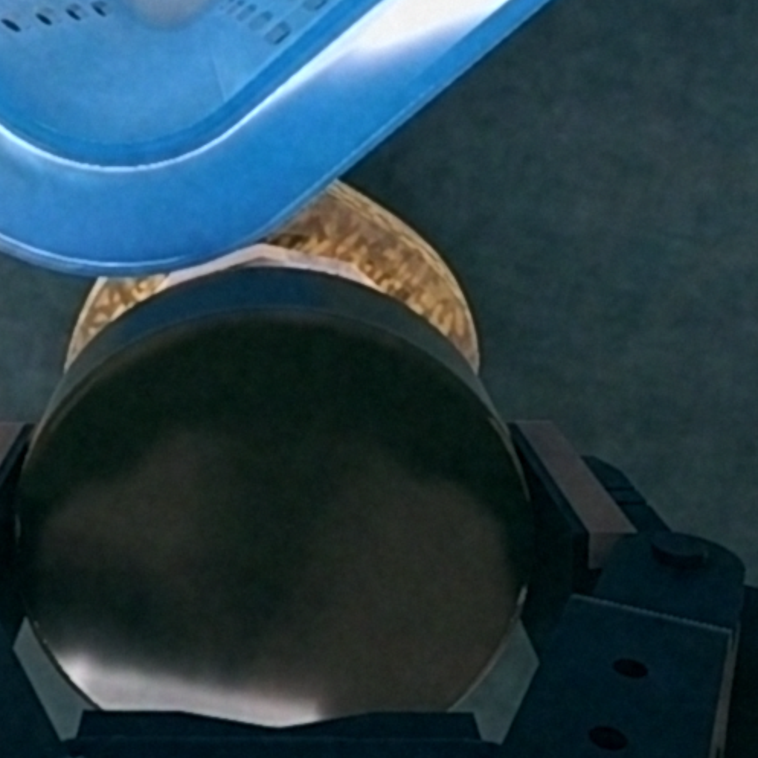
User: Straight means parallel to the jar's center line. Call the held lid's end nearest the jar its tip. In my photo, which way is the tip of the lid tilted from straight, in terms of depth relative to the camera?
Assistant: Toward the camera
